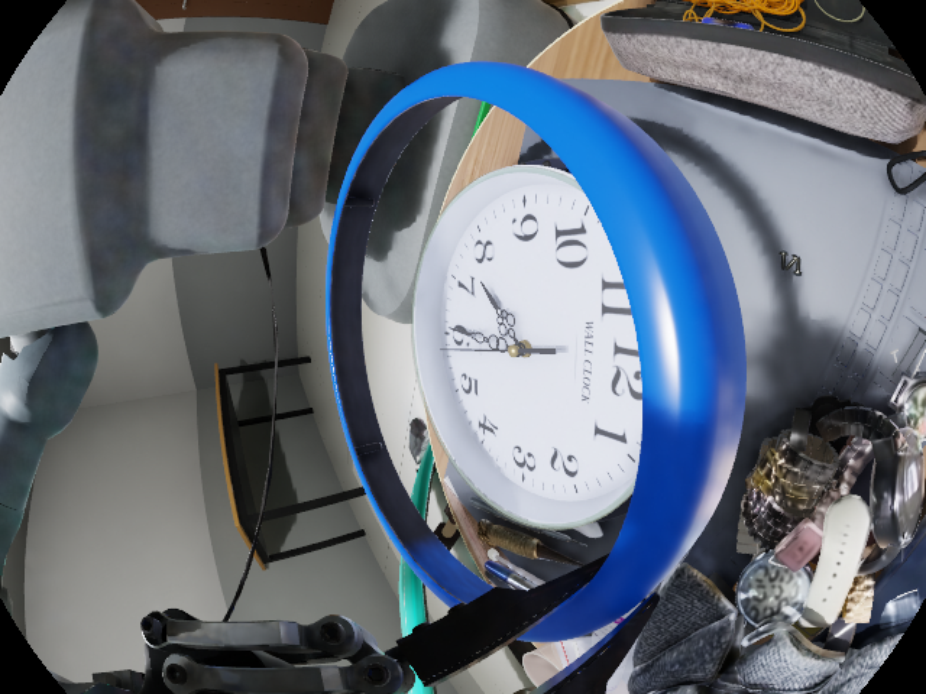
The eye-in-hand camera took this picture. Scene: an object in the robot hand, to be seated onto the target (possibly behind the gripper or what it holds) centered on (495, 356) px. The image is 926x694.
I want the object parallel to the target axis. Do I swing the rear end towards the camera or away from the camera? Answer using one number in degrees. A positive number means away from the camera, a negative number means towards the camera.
0.1
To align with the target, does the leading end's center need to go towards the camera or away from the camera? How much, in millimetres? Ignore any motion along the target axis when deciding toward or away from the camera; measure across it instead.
28 mm away
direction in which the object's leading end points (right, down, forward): [0.82, -0.13, 0.56]
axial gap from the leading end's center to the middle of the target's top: 49 mm
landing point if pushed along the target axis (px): (527, 349)
